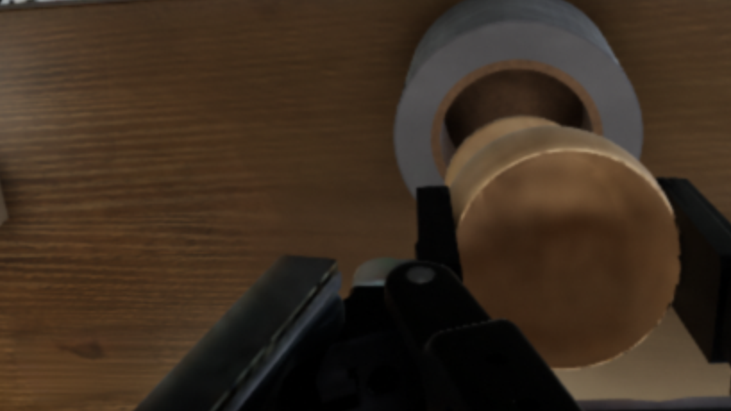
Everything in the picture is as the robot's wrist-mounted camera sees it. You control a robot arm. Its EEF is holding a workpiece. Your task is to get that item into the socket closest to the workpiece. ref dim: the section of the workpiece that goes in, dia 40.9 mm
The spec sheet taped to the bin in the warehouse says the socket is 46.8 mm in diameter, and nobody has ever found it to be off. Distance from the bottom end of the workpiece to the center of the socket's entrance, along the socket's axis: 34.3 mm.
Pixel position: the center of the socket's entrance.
[515, 141]

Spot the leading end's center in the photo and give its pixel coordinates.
[520, 190]

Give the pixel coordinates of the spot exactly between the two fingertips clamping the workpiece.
[545, 217]

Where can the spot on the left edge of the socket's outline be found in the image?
[440, 148]

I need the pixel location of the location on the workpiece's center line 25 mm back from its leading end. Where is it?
[536, 215]

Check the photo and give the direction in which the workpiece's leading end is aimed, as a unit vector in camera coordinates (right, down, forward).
[0.01, -0.15, 0.99]

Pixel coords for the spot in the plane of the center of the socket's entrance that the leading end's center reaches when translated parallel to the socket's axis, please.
[515, 141]

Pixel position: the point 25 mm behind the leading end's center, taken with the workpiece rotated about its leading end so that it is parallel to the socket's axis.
[524, 236]

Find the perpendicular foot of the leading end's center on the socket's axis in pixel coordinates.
[520, 189]

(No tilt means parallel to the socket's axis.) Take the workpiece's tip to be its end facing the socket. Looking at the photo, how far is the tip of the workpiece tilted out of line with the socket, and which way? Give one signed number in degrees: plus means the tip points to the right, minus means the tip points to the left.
-7°

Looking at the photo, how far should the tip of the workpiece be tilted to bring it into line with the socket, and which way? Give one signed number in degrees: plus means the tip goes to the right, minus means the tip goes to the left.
7°

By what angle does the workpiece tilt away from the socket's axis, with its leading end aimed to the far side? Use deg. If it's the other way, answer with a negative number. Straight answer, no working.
11

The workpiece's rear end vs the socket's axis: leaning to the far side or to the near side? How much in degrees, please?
11° to the near side

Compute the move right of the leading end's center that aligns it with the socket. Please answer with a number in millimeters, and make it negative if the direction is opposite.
0.3

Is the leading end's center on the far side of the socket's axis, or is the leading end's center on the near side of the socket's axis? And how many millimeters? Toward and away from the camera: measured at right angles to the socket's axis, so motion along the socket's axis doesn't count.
0.1 mm to the far side
